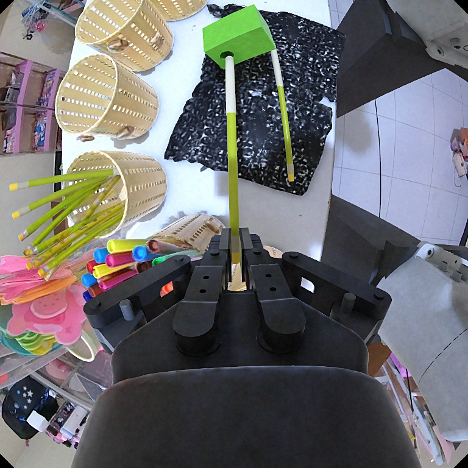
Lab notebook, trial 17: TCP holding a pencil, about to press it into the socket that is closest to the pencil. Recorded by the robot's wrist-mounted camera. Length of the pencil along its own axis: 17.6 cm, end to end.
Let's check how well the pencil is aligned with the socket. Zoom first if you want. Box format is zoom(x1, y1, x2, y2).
zoom(160, 10, 260, 110)
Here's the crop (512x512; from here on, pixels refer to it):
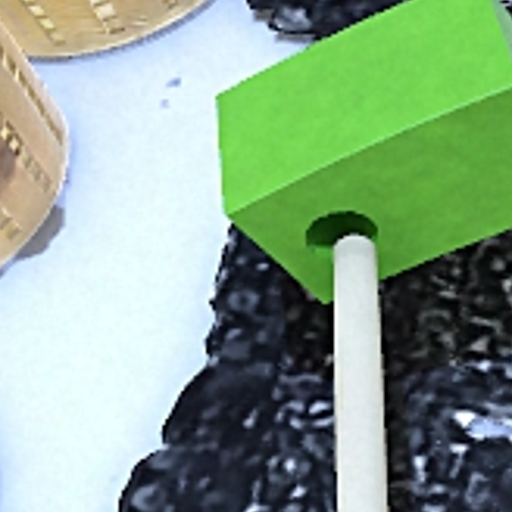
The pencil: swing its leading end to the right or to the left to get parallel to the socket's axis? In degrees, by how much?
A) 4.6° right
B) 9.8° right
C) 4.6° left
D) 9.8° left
C
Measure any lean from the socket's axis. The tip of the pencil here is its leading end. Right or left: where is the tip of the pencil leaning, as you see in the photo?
right
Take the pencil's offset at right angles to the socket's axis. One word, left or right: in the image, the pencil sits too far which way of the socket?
right
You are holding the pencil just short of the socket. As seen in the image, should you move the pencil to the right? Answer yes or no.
No
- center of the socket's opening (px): (341, 235)
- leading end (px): (354, 244)
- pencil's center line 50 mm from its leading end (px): (361, 463)
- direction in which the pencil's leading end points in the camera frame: [-0.03, -1.00, -0.03]
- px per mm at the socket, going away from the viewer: 3.7
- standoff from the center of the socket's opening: 3 mm
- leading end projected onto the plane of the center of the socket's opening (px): (352, 235)
